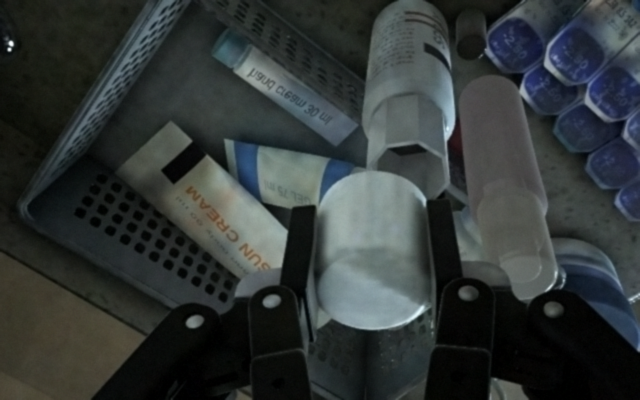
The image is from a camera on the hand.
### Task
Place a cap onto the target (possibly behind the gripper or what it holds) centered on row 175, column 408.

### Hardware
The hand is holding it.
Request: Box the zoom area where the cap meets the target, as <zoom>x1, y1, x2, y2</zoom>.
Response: <zoom>210, 70, 450, 310</zoom>
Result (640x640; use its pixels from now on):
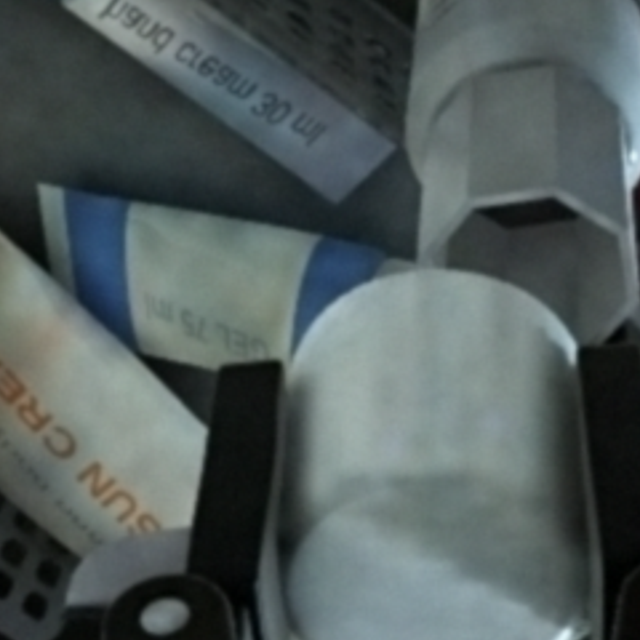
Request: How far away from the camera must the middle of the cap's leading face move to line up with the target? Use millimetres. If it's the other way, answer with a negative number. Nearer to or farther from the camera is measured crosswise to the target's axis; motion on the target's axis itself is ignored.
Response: 3
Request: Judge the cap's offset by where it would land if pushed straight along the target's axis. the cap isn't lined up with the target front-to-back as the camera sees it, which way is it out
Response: forward, toward the camera
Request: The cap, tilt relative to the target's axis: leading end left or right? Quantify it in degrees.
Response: 1 degree left
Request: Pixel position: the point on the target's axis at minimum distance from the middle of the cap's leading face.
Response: x=528, y=408
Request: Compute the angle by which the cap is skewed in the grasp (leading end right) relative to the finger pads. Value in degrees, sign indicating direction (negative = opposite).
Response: 1
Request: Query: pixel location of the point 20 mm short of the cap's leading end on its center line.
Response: x=434, y=497
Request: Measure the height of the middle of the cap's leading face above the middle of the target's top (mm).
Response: 26
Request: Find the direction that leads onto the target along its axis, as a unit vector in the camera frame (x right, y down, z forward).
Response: [0.10, -0.59, 0.80]
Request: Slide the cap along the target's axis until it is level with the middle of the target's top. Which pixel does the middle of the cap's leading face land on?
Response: x=445, y=257
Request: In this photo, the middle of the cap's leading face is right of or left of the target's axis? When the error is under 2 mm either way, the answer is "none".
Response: Left
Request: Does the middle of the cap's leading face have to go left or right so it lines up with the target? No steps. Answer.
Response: Right
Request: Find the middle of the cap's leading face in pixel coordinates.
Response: x=437, y=382
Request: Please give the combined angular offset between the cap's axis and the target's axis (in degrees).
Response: 1
